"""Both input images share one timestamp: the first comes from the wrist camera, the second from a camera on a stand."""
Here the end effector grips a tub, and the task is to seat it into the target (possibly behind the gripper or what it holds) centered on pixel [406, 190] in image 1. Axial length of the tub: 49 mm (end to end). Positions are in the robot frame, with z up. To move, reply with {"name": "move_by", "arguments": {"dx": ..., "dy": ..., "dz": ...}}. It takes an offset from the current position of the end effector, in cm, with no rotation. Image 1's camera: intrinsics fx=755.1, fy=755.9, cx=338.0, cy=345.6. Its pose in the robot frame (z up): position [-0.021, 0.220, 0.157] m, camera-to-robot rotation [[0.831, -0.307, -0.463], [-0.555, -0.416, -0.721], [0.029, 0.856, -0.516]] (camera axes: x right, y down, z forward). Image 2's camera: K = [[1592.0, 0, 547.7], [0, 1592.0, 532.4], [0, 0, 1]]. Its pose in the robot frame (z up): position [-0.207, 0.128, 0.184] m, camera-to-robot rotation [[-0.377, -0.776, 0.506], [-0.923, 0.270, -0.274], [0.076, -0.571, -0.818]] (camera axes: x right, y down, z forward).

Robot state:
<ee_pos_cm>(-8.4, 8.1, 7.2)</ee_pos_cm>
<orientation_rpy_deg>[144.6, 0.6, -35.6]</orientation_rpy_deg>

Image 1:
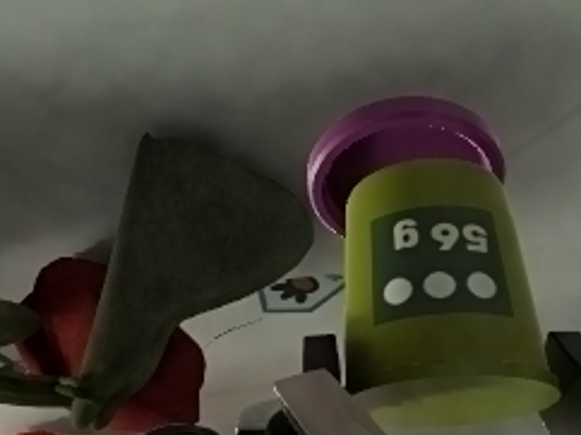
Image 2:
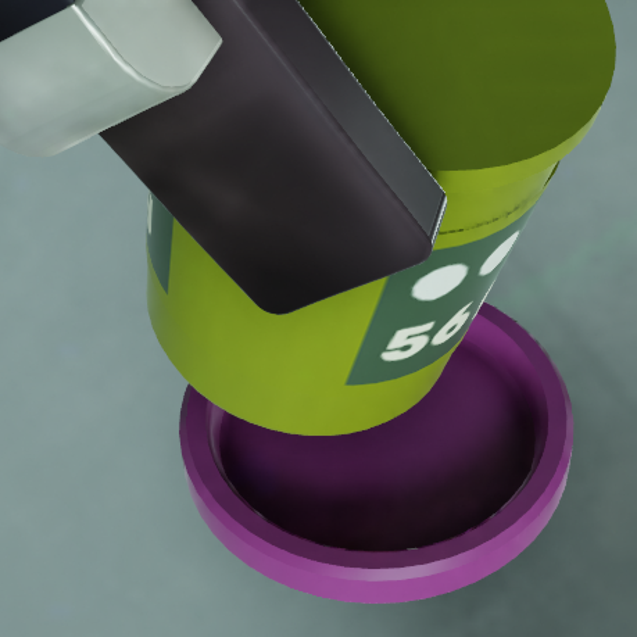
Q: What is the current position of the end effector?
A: (-8.4, 8.1, 7.2)
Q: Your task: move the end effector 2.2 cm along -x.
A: {"name": "move_by", "arguments": {"dx": -2.2, "dy": 0.0, "dz": 0.0}}
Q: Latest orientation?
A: [144.6, 0.6, -35.6]
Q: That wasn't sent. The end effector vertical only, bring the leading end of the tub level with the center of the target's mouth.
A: {"name": "move_by", "arguments": {"dx": 0.0, "dy": 0.0, "dz": -1.2}}
